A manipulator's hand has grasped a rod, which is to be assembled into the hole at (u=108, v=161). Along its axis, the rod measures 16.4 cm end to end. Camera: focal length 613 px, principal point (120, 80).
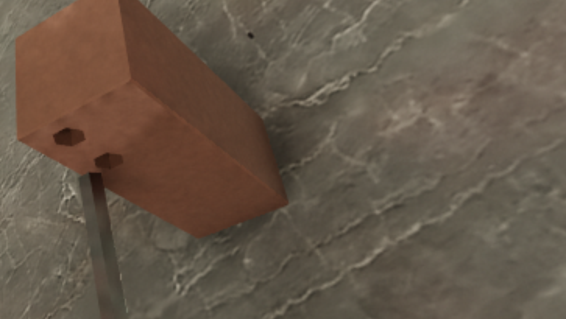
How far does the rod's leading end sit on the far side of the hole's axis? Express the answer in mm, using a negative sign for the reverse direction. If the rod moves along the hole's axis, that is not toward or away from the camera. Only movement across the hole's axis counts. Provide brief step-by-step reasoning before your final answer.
Leading end at (90, 178), hole at (108, 161)
Gap along the axis ≈ 2.2 mm
Pushed straight in, it lands at (89, 168)
Its miss has a component of 5.3 px further from the camera
Scale that way ≈ 2.55 px/mm
Offset = 5.3 / 2.55 = 2.1 mm
=> +2.1
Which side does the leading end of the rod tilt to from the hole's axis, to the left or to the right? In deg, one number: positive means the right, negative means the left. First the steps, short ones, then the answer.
Leading end at (90, 178)
20 mm back along its center line: (107, 276)
If it were straight, that would be at (100, 278)
The difference has a component of 7.6 px to the right
At about 5.69 px/mm, that's 7.6 / 5.69 = 1.3 mm
Its tail end leans asin(1.3 / 20) = 4° that way, so its leading end points to the left
=> -4
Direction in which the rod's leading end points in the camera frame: [-0.18, -0.77, 0.62]
